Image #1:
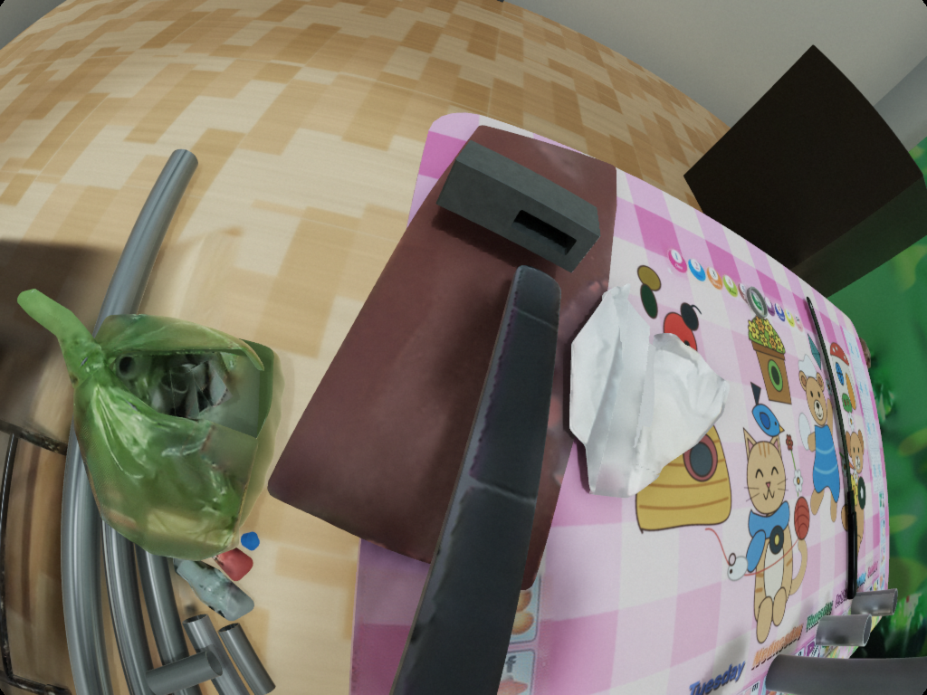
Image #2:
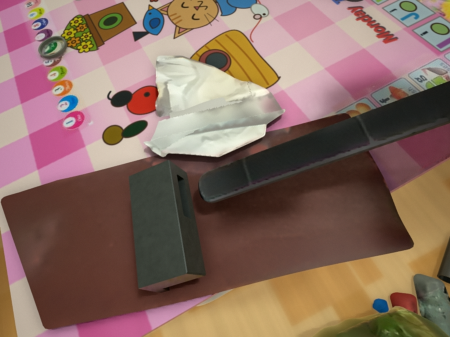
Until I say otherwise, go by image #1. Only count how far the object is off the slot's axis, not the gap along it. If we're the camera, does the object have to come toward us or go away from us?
toward us

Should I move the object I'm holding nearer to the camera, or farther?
I should move it nearer.

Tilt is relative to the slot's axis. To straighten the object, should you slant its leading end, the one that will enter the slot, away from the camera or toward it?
toward

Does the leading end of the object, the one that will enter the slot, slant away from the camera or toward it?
away

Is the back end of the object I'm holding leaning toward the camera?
Yes.
